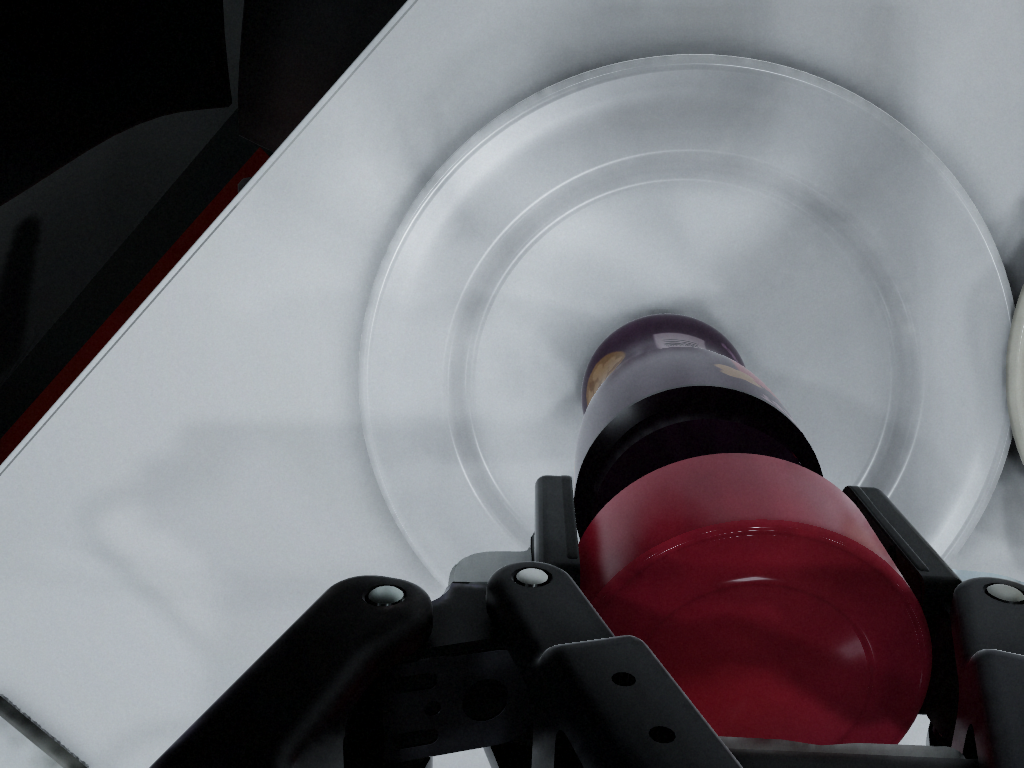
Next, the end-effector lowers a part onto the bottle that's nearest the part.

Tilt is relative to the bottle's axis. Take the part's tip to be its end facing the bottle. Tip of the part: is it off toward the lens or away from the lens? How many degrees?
Toward the lens, 9°
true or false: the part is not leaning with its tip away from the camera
true
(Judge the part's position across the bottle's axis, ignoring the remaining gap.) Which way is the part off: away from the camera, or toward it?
away
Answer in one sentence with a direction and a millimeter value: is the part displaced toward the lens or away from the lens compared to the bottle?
It is displaced 1 mm away from the lens.
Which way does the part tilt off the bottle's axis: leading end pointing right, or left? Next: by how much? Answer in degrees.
0°
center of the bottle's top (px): (705, 528)
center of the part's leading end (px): (722, 592)
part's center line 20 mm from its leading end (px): (747, 674)
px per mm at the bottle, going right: 5.4
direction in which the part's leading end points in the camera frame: [0.04, -0.37, 0.93]
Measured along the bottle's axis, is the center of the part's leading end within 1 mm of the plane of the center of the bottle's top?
no
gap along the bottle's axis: 25 mm
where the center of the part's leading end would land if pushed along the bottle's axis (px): (704, 532)
